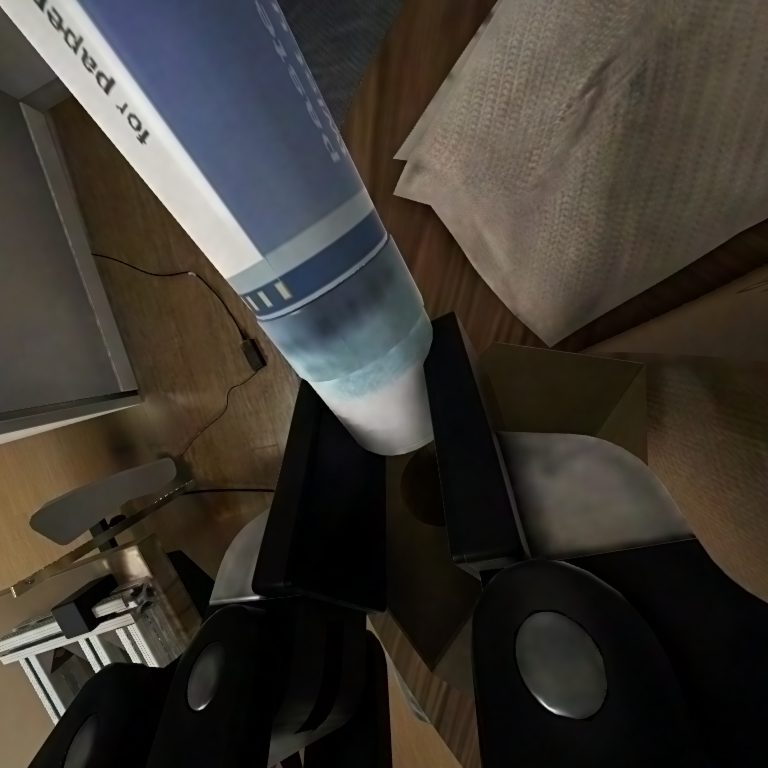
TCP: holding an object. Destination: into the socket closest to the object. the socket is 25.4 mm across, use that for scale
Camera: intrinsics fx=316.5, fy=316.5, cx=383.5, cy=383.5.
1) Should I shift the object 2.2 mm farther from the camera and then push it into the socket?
Yes. It's already straight, so go ahead.
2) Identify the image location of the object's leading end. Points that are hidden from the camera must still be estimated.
x=408, y=411
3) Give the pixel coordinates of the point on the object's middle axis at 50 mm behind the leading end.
x=224, y=123
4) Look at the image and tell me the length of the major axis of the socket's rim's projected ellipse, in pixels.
104 px
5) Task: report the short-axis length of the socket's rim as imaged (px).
86 px
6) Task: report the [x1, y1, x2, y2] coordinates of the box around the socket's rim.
[400, 435, 499, 526]
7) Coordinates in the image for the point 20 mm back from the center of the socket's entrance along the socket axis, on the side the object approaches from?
x=414, y=422
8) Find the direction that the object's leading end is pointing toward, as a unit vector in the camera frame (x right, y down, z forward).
[0.46, 0.71, 0.53]
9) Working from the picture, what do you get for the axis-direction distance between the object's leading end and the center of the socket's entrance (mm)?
25.2 mm
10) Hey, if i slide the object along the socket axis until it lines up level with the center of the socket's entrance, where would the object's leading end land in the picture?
x=451, y=481
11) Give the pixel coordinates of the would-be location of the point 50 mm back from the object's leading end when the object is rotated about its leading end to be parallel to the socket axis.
x=230, y=120
